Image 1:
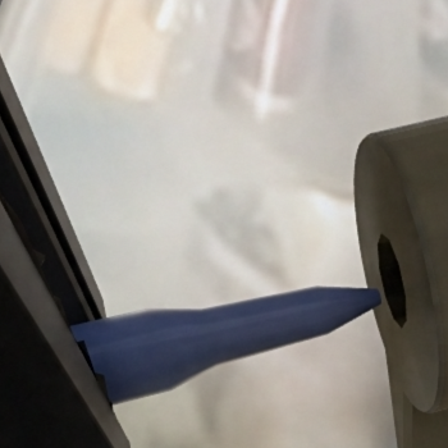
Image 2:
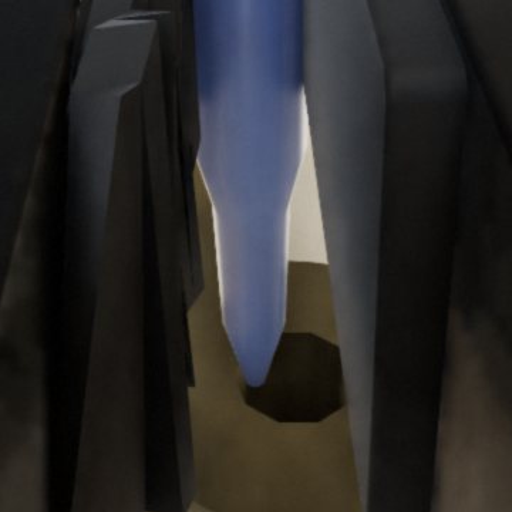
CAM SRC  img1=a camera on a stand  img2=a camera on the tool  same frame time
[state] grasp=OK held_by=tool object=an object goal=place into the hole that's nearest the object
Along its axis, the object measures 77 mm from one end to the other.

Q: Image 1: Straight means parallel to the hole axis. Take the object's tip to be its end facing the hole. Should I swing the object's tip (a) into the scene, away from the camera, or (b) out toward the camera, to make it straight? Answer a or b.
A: b

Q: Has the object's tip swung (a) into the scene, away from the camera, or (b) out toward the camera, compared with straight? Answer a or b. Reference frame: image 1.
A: a

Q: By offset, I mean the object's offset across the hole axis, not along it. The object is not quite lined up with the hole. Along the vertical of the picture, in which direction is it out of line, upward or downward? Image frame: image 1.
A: Downward

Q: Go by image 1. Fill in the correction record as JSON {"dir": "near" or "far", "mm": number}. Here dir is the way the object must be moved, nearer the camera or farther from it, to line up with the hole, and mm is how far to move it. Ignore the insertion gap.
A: {"dir": "far", "mm": 5.3}
